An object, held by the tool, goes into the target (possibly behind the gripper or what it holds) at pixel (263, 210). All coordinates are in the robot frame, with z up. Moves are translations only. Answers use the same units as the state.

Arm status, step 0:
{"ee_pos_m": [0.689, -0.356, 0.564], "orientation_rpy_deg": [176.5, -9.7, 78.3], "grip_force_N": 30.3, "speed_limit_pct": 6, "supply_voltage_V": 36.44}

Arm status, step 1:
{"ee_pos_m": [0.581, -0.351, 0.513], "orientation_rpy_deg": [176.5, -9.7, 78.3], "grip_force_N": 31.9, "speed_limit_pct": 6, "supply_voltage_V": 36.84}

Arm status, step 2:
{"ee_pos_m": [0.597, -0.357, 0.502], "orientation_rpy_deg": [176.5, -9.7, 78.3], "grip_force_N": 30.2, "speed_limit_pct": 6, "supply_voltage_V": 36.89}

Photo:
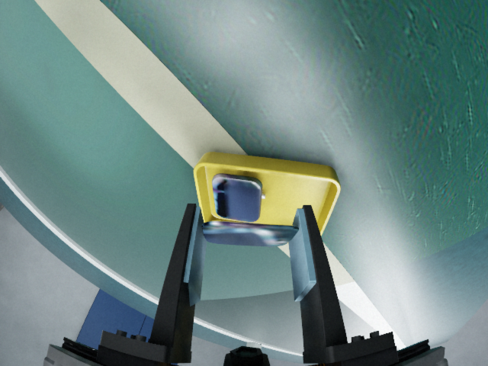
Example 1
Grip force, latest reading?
30.2 N
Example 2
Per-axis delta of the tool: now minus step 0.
[-0.092, -0.001, -0.062]
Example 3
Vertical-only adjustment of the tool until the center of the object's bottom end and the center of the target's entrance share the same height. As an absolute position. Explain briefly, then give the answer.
Now at [0.597, -0.357, 0.502]
Move by [0.000, 0.000, -0.035]
x: 0.597 + 0.000 = 0.597
y: -0.357 + 0.000 = -0.357
z: 0.502 - 0.035 = 0.467
So: [0.597, -0.357, 0.467]
